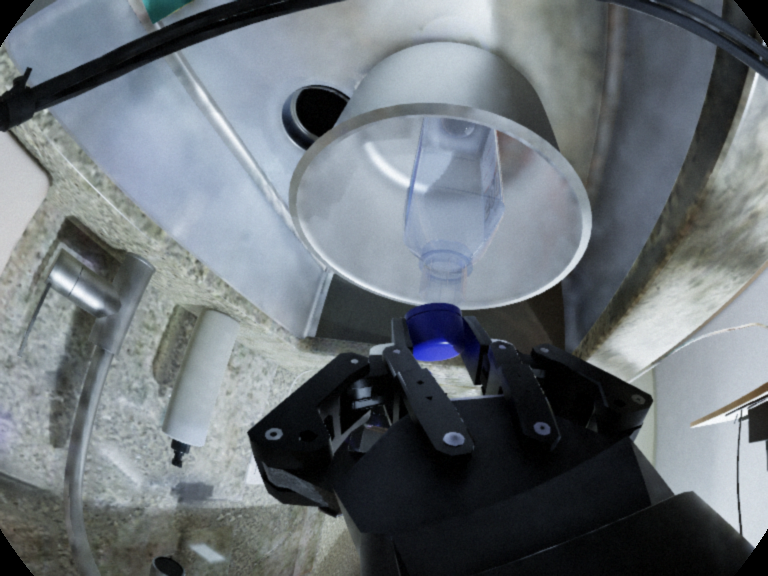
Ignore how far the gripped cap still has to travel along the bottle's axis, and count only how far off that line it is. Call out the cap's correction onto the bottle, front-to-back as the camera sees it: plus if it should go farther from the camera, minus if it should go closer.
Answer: -5.1 mm
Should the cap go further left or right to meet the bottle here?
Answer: right
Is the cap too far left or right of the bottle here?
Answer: left
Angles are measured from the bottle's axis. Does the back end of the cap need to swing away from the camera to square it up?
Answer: Yes
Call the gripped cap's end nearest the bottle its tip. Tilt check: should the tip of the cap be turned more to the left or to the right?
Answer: right
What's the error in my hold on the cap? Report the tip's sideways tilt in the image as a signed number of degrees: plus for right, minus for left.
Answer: -13°
